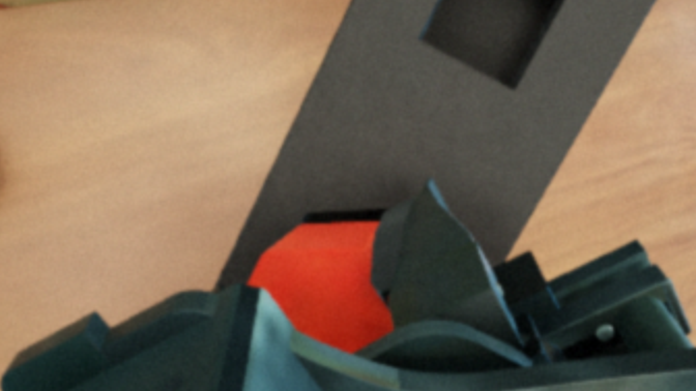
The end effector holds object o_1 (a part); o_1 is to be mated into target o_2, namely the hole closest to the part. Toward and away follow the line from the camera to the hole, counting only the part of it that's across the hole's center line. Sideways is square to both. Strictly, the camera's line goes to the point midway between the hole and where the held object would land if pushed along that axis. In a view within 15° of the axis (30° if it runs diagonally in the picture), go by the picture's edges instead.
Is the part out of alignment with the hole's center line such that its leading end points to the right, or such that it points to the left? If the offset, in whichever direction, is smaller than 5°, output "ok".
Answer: ok
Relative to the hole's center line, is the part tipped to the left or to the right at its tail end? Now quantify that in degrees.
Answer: 3° left
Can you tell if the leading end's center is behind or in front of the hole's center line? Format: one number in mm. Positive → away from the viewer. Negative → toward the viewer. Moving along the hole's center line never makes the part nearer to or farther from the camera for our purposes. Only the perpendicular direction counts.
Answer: 0.1
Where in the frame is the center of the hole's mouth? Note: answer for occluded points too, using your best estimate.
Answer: (353, 279)
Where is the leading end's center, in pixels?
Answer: (347, 294)
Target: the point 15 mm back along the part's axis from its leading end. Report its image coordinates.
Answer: (335, 316)
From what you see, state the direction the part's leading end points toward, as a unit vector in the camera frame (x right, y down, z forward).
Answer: [0.11, -0.20, 0.97]
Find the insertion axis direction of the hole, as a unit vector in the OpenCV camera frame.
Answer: [0.07, -0.21, 0.97]
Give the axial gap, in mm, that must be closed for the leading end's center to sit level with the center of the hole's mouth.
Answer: 11.3 mm
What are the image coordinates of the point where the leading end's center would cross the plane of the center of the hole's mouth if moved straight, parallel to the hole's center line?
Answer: (353, 280)
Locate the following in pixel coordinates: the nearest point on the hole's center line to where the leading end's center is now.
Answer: (347, 294)
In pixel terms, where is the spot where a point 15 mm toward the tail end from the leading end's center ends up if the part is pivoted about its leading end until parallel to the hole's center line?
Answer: (338, 318)
